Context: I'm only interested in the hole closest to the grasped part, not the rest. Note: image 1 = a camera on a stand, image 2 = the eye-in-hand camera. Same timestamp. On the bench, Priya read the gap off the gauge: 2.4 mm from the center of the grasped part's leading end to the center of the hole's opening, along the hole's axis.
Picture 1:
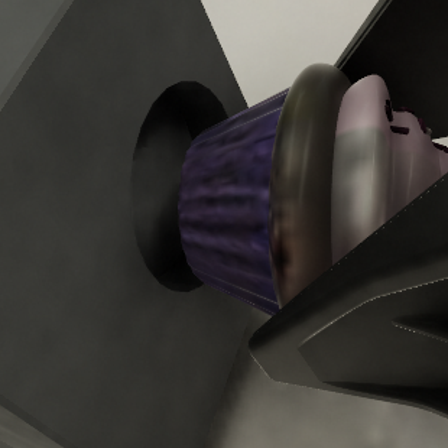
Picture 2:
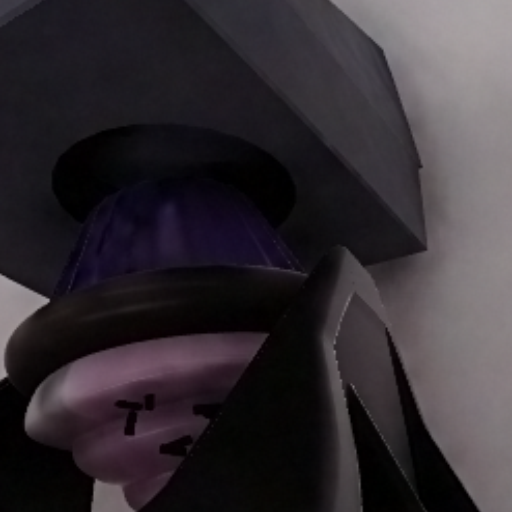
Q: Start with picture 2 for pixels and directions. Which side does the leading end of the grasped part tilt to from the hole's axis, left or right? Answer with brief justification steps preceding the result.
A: Leading end at (169, 219)
30 mm back along its center line: (189, 387)
If it were straight, that would be at (154, 389)
The difference has a component of 34.4 px right
At about 6.52 px/mm, that's 34.4 / 6.52 = 5.3 mm
Its rear end leans asin(5.3 / 30) = 10° that way, so its leading end points left
Answer: left
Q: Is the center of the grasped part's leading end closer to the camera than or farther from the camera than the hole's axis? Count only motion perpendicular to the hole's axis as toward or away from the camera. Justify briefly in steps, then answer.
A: Picture 2: leading end at (169, 219), hole at (172, 196)
Picture 1: leading end at (203, 207), hole at (192, 188)
Let g be the gap along the axis, d the offset away from picture 2's camera, and s the offset to the right in picture 2
s ≈ -0.3 mm
In picture 2 it looks 3.9 mm out along the axis: 0.86 g + 0.51 d = 3.9
In picture 1 it looks 3.7 mm across the axis (down is positive): 0.98 d - 0.21 s = 3.7
Solving: g = 2.3 mm, d = 3.7 mm
Answer: farther
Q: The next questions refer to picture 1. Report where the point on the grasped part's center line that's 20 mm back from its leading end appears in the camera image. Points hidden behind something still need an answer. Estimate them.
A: (303, 207)
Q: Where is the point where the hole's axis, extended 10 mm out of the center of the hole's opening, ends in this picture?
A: (237, 190)
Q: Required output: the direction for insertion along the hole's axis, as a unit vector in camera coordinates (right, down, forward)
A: [-0.89, -0.08, 0.44]
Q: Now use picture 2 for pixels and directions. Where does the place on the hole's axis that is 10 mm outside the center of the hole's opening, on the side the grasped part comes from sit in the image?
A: (168, 249)
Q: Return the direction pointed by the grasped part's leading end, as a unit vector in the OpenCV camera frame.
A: [-0.11, -0.84, 0.53]
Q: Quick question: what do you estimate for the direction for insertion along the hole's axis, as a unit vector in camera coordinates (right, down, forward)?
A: [0.07, -0.85, 0.52]
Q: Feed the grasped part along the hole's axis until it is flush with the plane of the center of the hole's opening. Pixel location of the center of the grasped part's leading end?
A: (170, 207)
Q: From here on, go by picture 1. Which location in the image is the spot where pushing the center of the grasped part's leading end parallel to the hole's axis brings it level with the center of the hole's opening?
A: (192, 207)
